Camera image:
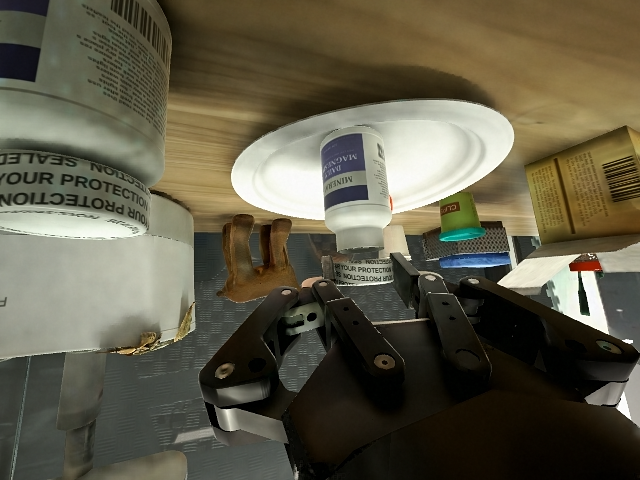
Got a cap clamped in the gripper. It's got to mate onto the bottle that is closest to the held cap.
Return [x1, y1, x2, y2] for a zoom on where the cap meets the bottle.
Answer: [320, 220, 420, 320]
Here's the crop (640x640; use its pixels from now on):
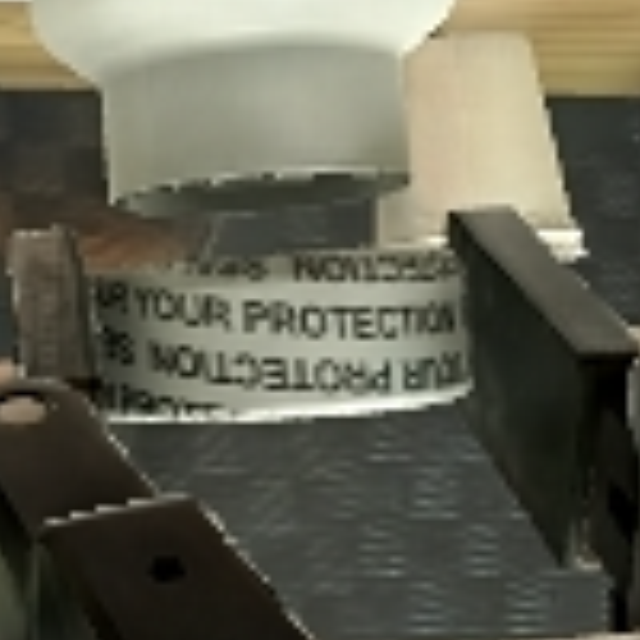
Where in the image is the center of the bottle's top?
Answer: (259, 196)
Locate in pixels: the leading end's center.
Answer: (265, 258)
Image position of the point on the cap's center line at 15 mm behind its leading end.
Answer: (279, 401)
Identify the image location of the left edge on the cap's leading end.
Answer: (83, 272)
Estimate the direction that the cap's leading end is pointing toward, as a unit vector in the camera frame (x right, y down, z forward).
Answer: [-0.08, -0.99, 0.11]
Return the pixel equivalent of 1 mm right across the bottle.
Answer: 9.5
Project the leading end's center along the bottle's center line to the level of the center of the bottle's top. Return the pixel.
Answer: (260, 195)
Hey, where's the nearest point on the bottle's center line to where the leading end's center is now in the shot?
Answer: (265, 258)
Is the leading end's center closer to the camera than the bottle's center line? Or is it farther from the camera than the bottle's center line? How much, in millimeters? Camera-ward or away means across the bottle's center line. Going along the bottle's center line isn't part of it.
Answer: Unclear from this view: probably between 4 mm closer and 19 mm farther. A closer look or another angle would help.
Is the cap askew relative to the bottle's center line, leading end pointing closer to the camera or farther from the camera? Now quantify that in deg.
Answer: closer, 4°
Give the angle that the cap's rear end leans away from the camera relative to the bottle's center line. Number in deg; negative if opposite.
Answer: 4
